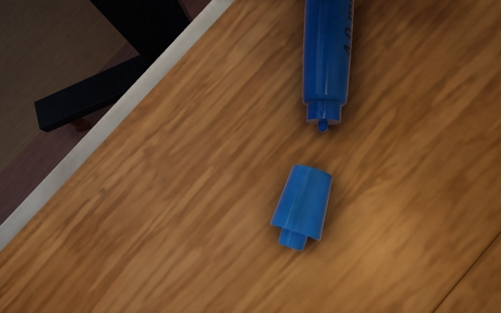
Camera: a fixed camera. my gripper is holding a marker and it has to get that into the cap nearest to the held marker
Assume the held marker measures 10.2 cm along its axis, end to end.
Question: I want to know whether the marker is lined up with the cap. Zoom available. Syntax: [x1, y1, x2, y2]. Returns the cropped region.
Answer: [250, 50, 440, 240]
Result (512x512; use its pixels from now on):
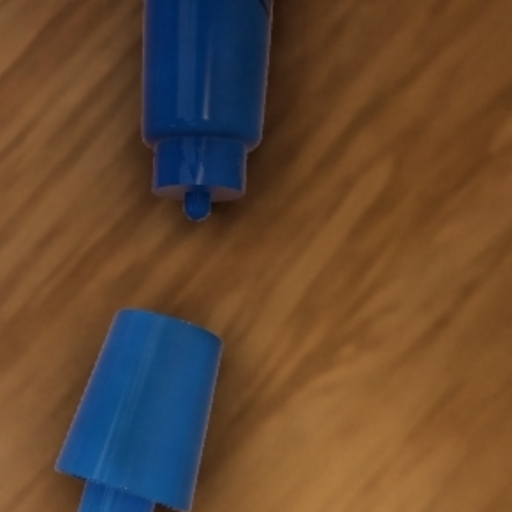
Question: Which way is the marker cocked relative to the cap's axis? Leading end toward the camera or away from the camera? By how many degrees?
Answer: Away, 7°
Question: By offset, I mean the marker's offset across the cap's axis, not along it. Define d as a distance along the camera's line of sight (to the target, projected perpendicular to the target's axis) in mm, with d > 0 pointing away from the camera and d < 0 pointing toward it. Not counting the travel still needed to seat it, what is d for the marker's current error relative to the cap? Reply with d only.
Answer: 2.2
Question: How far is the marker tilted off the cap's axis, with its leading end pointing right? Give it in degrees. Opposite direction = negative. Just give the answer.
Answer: 13
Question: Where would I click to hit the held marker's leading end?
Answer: (196,220)
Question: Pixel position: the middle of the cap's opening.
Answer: (169,326)
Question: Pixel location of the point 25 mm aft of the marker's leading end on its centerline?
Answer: (205,40)
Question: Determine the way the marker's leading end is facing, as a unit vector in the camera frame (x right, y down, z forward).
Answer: [-0.07, 0.99, -0.09]
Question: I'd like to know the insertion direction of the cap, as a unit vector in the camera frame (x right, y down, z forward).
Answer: [-0.31, 0.94, -0.17]
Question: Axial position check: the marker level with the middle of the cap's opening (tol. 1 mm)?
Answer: No
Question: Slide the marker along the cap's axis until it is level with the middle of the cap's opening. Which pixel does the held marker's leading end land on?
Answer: (164,328)
